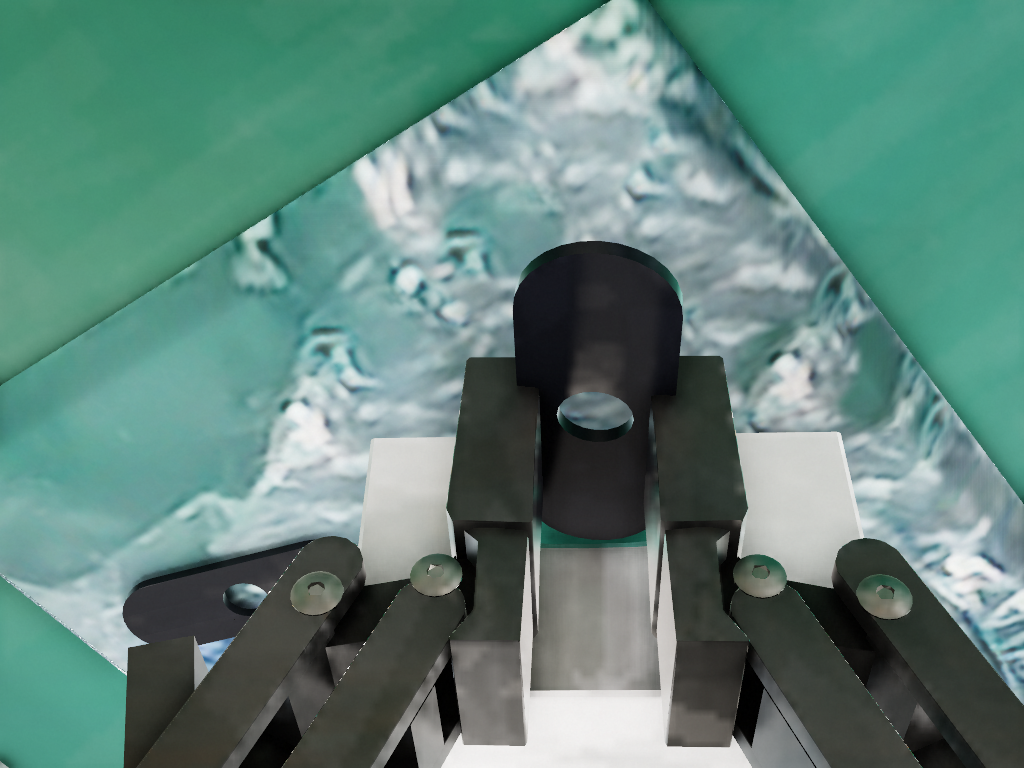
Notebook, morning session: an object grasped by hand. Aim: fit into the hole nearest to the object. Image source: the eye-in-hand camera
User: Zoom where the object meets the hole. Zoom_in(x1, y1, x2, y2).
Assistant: zoom_in(330, 200, 830, 700)
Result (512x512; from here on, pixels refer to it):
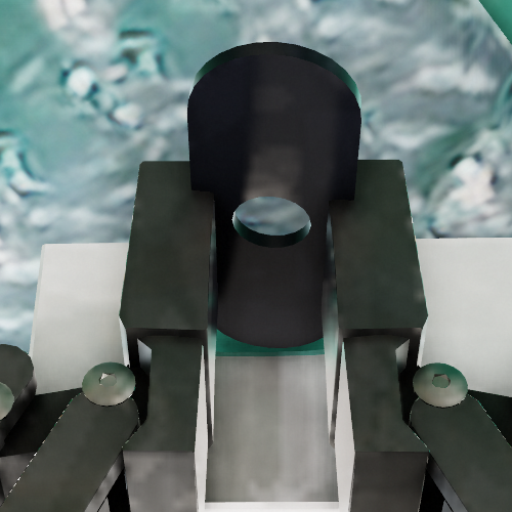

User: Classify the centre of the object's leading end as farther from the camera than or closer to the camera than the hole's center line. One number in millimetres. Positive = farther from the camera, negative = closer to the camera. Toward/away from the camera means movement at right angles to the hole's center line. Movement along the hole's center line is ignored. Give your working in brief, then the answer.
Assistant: Leading end at x=269, y=341, hole at x=262, y=332
Gap along the axis ≈ 1.0 mm
Pushed straight in, it lands at x=269, y=347
Its miss has a component of 13.9 px closer to the camera
Scale that way ≈ 7.4 px/mm
Offset = 13.9 / 7.4 = 1.9 mm
So: -1.9

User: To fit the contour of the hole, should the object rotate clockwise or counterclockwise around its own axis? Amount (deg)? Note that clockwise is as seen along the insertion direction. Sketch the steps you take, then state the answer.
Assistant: Across its leading end, its midline runs from x=228, y=338 to x=311, y=345
Matched to the hole, that would run from x=228, y=342 to x=311, y=341
So it's rolled about 6° clockwise
So: counterclockwise, 6°

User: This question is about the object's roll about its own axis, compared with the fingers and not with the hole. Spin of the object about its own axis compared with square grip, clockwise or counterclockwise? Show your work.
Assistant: Across its leading end, its midline runs from x=228, y=338 to x=311, y=345
Square in the fingers, that would run from x=228, y=341 to x=311, y=342
So it's rolled about 5° clockwise
So: clockwise

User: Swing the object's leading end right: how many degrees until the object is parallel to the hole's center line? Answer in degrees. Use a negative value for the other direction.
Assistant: 0

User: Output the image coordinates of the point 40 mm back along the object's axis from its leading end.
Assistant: x=274, y=70

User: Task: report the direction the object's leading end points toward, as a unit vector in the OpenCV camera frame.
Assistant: [0.04, 0.67, 0.74]

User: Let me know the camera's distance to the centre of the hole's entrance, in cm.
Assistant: 13.8 cm
